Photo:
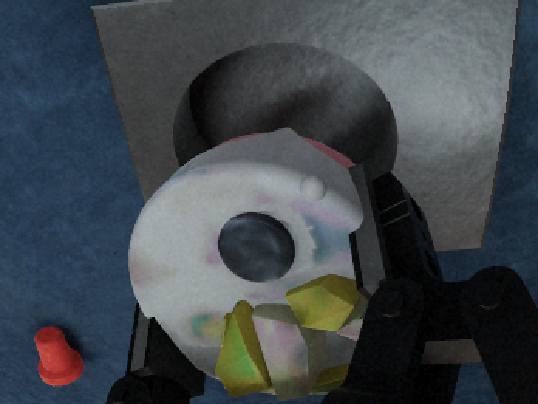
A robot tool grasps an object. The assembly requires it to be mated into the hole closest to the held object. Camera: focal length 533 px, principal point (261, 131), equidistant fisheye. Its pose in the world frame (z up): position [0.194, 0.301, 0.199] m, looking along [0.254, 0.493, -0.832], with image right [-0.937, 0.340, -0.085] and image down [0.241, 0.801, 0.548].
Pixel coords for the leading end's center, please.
(280, 240)
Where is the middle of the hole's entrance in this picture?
(284, 147)
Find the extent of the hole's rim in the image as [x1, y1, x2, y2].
[173, 43, 398, 230]
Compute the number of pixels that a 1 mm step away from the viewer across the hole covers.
2.6
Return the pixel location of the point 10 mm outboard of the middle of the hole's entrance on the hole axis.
(283, 167)
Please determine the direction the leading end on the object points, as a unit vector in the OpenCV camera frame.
[0.25, -0.30, 0.92]
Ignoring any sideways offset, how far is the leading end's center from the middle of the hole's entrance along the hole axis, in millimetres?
25.6 mm
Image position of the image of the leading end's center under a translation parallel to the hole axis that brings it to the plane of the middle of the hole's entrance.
(284, 185)
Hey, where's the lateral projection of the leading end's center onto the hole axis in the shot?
(280, 200)
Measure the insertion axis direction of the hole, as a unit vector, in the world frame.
[0.00, 0.00, -1.00]
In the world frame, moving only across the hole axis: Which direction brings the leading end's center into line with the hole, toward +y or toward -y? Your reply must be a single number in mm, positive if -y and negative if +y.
14.5
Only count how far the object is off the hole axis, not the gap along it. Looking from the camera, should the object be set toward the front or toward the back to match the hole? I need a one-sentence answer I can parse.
It should be set toward the front.
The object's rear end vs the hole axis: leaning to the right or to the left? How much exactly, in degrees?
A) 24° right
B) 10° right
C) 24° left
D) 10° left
D
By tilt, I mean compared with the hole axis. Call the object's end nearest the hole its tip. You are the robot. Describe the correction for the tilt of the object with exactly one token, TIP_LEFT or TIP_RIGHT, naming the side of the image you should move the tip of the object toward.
TIP_LEFT
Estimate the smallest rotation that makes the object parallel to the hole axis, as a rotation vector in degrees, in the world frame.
[-17, -4, 0]
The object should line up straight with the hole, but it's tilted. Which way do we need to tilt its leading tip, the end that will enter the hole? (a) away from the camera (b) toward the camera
b
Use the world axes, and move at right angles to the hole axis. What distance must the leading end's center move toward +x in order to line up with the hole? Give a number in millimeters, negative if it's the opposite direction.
-4.9
